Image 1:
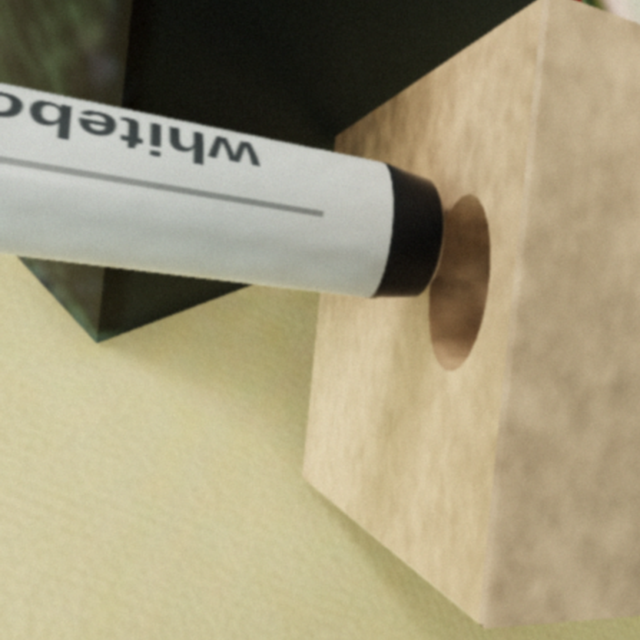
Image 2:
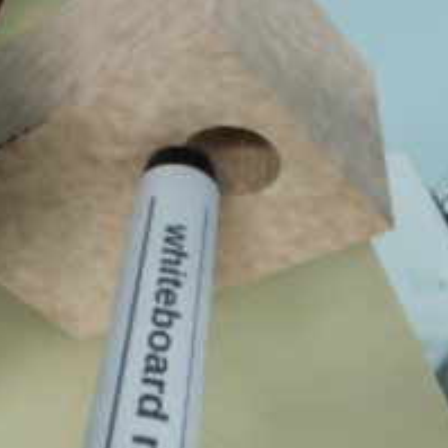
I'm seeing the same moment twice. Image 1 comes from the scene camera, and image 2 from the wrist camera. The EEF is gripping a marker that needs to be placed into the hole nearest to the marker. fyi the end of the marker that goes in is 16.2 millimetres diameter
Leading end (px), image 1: x=428, y=239
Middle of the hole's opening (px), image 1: x=457, y=283
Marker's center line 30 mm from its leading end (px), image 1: x=139, y=192
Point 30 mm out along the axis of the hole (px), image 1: x=155, y=237
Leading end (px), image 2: x=181, y=166
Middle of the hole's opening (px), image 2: x=230, y=162
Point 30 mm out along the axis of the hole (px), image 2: x=216, y=296
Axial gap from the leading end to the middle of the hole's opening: 1.4 mm
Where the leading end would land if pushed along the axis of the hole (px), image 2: x=182, y=161
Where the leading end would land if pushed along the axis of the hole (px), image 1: x=439, y=241

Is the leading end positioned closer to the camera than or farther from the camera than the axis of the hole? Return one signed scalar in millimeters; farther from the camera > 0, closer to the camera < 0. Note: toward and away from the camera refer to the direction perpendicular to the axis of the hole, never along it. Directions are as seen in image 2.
1.7

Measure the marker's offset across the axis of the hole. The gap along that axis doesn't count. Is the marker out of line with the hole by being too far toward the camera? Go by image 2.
No

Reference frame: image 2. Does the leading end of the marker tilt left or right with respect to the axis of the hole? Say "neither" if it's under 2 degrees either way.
neither

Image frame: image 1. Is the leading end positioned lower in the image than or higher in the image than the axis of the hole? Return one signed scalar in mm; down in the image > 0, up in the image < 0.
-4.6

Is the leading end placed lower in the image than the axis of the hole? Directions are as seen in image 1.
No
